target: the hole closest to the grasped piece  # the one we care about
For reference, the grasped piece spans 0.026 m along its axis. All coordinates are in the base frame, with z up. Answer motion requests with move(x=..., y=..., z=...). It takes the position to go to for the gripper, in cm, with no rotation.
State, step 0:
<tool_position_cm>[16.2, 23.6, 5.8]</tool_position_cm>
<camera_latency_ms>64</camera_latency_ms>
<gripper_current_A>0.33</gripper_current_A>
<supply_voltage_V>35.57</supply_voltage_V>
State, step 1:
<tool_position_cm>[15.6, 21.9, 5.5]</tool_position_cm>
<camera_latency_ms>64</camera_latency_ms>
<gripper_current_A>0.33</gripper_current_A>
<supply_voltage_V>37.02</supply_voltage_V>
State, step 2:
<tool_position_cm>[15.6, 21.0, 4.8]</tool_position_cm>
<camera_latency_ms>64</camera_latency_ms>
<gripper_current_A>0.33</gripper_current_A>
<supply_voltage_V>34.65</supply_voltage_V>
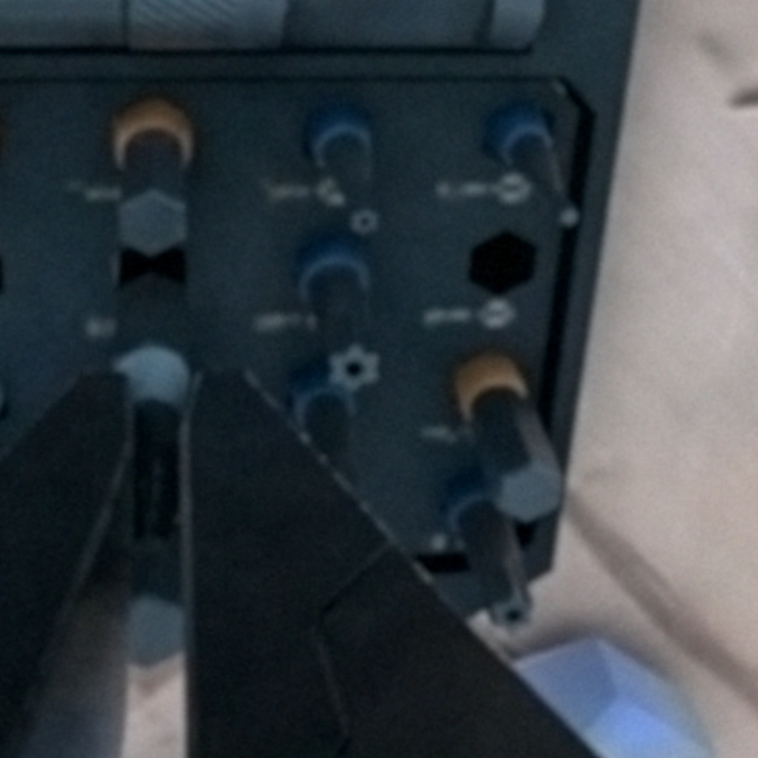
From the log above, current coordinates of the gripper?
[15.6, 21.0, 4.8]
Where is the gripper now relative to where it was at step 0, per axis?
[-0.6, -2.6, -1.0]
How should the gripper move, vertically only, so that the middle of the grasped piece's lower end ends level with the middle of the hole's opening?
move(x=15.6, y=21.0, z=3.9)
